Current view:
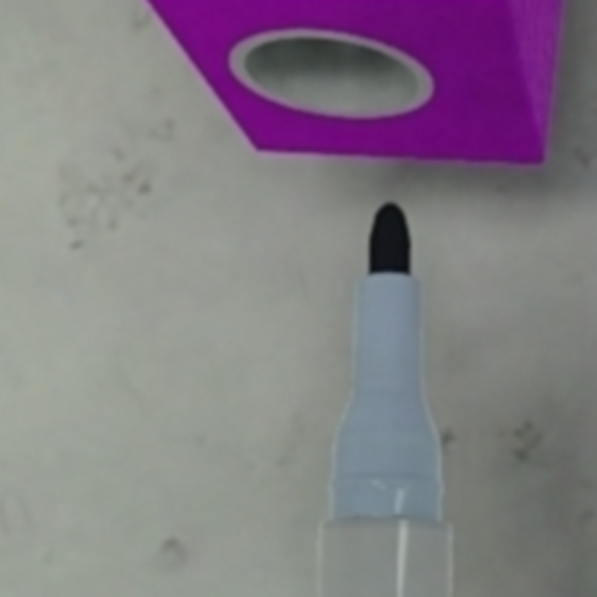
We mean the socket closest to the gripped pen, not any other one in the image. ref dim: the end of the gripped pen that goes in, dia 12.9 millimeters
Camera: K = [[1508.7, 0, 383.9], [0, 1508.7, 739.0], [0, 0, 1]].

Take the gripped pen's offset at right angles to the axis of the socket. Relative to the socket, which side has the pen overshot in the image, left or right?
Right
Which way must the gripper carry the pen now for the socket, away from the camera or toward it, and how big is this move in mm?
Toward the camera, 8 mm.
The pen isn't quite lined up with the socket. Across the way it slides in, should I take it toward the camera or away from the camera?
toward
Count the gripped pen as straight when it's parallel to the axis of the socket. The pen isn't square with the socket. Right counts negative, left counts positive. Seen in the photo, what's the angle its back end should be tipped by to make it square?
6°
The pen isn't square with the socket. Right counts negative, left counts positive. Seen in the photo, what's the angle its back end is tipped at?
-6°
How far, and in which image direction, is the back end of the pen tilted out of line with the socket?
6° to the right
